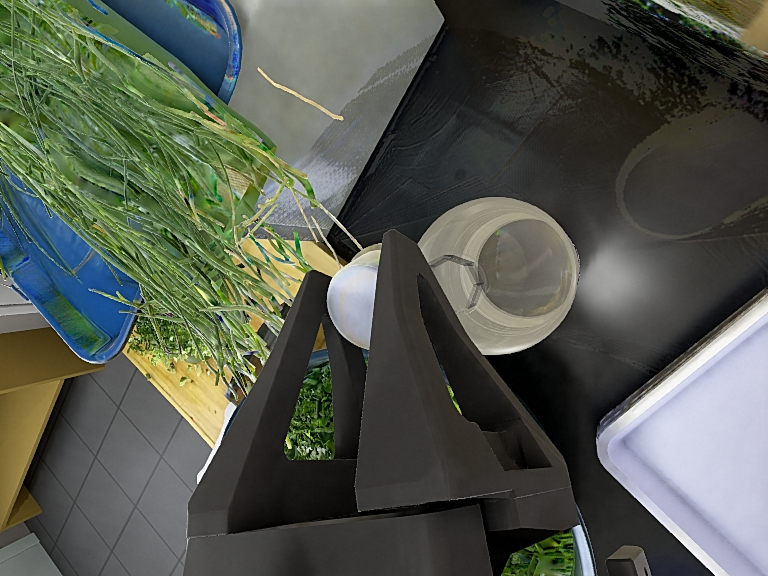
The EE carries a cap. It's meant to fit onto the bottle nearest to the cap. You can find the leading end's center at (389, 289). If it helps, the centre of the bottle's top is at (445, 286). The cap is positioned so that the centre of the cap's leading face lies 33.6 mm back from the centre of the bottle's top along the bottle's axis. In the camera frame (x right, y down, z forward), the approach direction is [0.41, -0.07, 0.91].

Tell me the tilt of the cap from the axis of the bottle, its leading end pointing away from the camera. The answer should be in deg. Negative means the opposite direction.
-4
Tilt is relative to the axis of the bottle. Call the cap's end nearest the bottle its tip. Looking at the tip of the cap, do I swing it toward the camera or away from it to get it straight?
Away
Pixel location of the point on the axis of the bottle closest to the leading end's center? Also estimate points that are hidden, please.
(416, 293)
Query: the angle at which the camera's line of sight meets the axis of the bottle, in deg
17
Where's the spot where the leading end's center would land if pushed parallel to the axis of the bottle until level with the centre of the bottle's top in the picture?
(421, 283)
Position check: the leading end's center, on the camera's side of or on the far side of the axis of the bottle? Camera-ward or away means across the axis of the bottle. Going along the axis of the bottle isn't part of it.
Far side
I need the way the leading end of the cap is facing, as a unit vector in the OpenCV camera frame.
[0.40, -0.34, 0.85]
